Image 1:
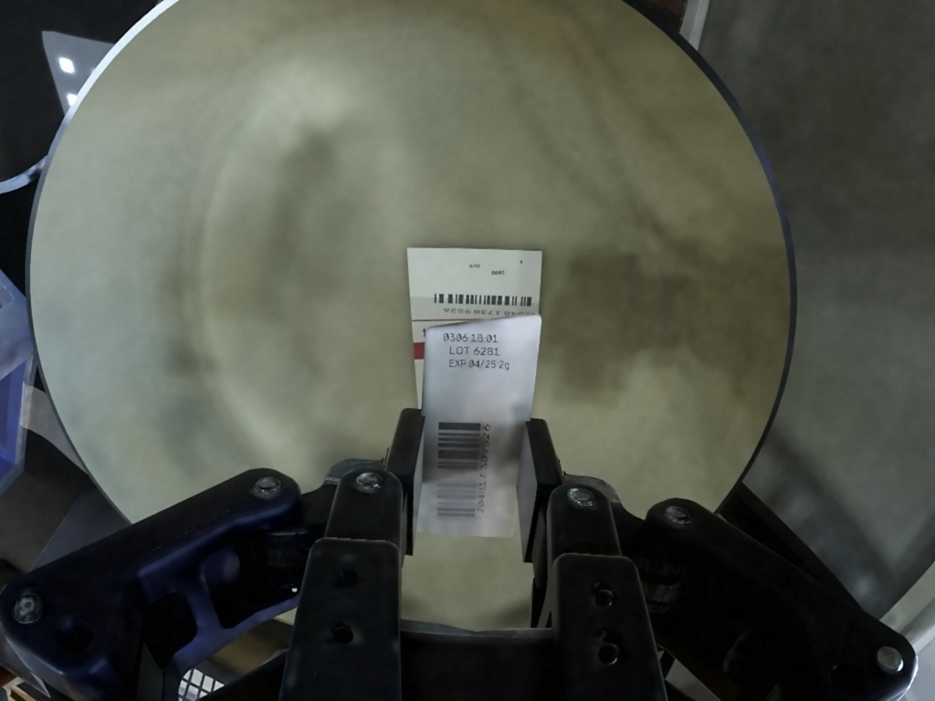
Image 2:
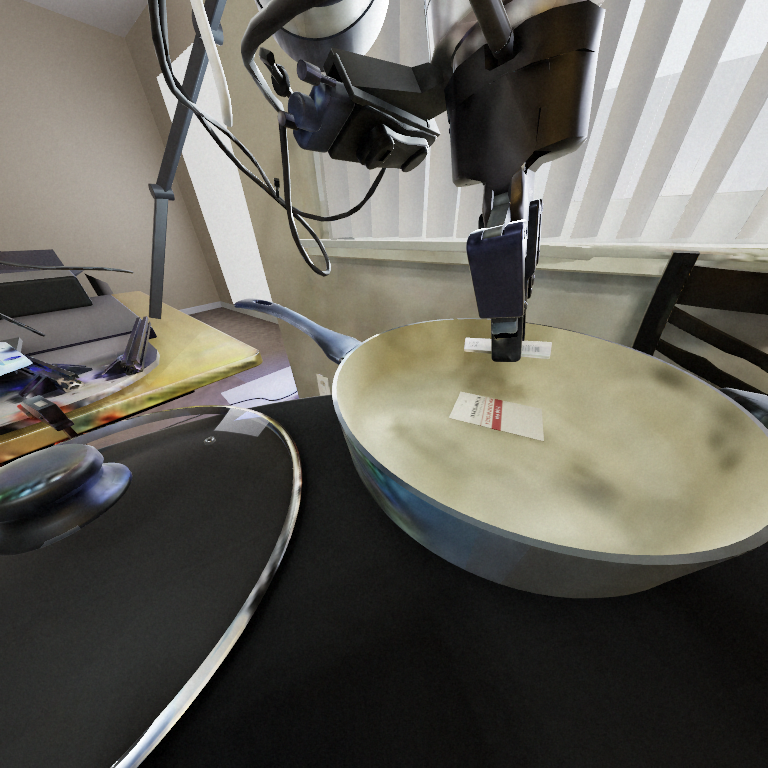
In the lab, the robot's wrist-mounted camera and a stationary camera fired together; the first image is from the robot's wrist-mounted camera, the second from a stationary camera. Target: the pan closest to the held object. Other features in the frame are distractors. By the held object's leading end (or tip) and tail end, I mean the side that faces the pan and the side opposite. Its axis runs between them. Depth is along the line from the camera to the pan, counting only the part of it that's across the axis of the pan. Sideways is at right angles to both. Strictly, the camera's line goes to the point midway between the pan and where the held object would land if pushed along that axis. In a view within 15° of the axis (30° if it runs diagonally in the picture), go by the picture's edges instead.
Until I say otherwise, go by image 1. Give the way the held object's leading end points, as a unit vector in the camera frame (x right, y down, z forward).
[-0.02, -0.35, 0.94]
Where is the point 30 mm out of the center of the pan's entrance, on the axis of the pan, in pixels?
[357, 505]
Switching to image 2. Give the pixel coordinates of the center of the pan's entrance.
[504, 371]
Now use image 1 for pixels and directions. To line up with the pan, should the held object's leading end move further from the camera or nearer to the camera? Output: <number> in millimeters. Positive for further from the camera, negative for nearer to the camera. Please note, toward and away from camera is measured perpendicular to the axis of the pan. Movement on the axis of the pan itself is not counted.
8
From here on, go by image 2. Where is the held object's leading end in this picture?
[503, 348]
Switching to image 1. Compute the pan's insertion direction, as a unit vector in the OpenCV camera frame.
[-0.03, -0.45, 0.89]
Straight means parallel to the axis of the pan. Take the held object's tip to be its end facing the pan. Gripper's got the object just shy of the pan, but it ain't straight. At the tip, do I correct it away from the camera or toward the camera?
Toward
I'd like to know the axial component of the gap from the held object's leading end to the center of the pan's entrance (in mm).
7
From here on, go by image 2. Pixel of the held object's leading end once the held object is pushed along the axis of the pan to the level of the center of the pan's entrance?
[501, 356]
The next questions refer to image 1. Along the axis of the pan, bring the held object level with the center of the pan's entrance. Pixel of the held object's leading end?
[470, 420]
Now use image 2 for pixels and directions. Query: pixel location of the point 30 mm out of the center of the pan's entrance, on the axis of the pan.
[513, 335]
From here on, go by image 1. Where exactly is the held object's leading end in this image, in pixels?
[471, 436]
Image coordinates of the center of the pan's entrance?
[373, 432]
